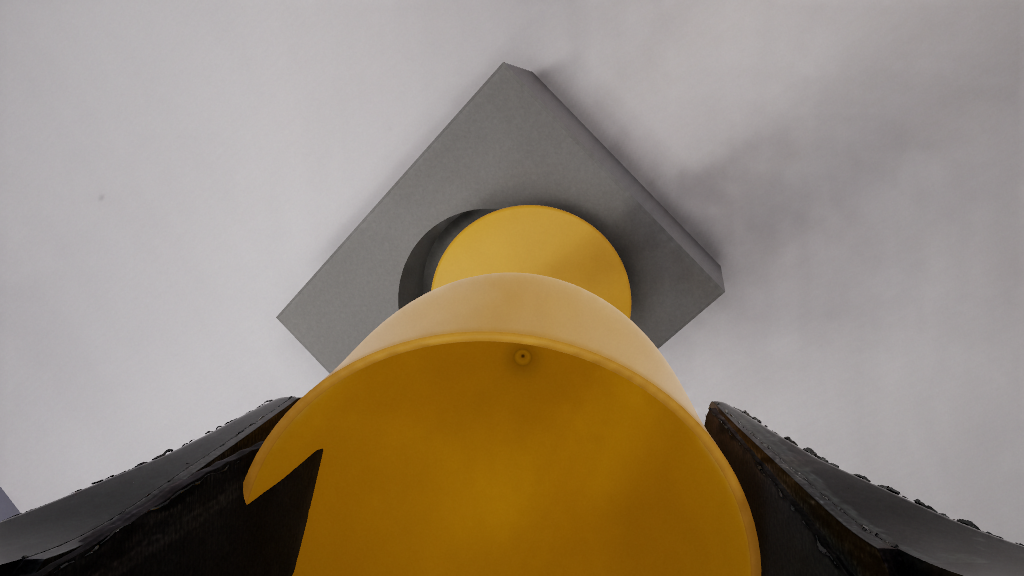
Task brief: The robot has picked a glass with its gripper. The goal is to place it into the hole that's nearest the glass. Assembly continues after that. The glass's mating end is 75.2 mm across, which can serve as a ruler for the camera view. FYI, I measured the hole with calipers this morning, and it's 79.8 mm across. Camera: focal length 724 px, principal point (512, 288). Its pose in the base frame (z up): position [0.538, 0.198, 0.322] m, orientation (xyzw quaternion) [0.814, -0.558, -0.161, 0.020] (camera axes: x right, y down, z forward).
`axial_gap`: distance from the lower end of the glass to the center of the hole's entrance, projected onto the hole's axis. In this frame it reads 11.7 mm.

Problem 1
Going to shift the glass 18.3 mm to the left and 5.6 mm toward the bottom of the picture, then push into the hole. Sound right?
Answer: No. Swing the glass's back end 10° to the left, pivoting on its leading end. Then make that move, and push it straight in.

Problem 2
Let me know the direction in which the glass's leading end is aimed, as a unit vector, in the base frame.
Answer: [-0.04, 0.18, -0.98]

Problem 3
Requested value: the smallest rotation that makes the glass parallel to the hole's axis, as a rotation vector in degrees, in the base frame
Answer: [-10, -2, 0]

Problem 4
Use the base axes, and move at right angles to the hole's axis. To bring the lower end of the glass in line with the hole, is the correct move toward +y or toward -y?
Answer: +y

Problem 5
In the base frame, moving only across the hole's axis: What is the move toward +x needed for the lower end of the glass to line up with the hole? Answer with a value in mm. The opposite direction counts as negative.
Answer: -11.4
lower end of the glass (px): (530, 304)
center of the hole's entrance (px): (491, 308)
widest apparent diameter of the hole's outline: 200 px
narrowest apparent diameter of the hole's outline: 186 px
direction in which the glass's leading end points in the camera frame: [0.06, -0.24, 0.97]
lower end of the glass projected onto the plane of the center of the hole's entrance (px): (536, 297)
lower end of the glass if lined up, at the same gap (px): (483, 316)
